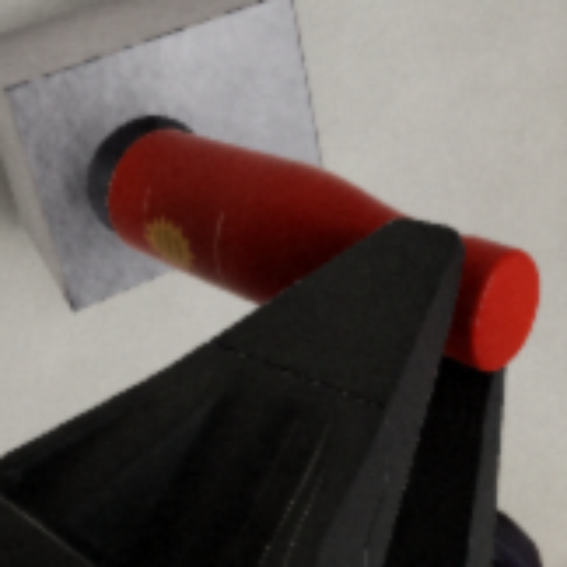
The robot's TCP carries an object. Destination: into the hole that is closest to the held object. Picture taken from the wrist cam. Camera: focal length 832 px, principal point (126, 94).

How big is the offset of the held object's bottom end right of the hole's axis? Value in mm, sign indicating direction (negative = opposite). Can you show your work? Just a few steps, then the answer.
Leading end at (154, 189), hole at (148, 177)
Gap along the axis ≈ 9.2 mm
Pushed straight in, it lands at (139, 176)
Its miss has a component of 9.1 px left
Scale that way ≈ 4.06 px/mm
Offset = 9.1 / 4.06 = 2.2 mm
So: -2.2

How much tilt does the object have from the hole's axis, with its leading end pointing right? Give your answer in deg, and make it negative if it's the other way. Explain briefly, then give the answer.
Leading end at (154, 189)
50 mm back along its center line: (337, 256)
If it were straight, that would be at (264, 293)
The difference has a component of 81.4 px right
At about 5.18 px/mm, that's 81.4 / 5.18 = 15.7 mm
Its tail end leans asin(15.7 / 50) = 18° that way, so its leading end points left
So: -18

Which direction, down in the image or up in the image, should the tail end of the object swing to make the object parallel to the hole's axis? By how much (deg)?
Down, 3 degrees
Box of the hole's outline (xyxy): [86, 115, 207, 238]
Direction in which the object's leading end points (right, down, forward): [-0.62, -0.14, 0.77]
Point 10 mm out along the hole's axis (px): (164, 192)
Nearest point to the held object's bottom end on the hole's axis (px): (163, 191)
